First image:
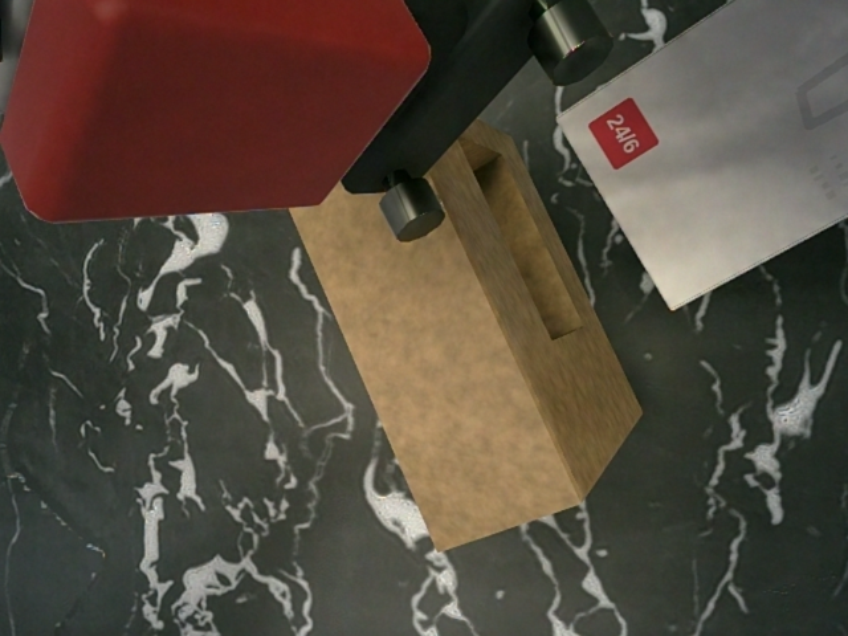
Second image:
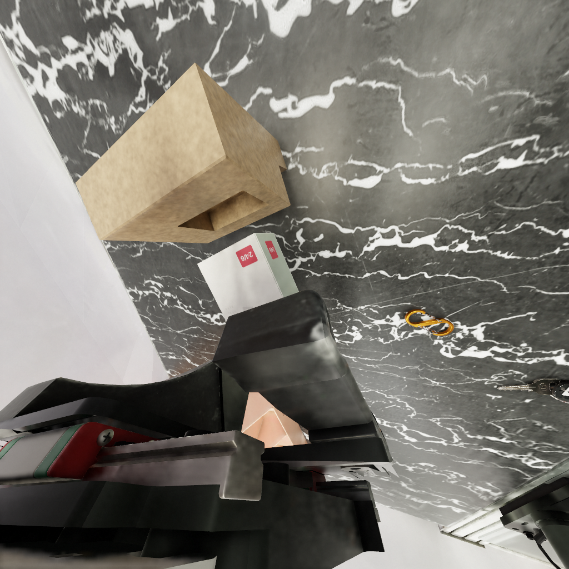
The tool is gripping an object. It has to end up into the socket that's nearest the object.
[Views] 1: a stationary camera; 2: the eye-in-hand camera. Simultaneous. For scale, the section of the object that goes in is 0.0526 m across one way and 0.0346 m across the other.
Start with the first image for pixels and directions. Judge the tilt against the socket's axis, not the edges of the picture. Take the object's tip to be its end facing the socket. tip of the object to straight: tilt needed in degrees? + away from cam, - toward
+5°
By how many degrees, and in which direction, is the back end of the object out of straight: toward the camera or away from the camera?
5°, away from the camera
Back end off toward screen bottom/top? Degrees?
Toward screen top, 4°
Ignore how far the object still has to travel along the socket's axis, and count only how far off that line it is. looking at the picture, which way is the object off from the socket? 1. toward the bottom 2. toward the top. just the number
1
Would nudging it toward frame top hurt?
No
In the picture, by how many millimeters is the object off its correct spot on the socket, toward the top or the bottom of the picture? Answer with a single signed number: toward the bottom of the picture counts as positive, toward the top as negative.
+7 mm
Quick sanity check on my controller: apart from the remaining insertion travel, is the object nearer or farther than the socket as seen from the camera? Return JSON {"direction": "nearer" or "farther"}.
{"direction": "farther"}
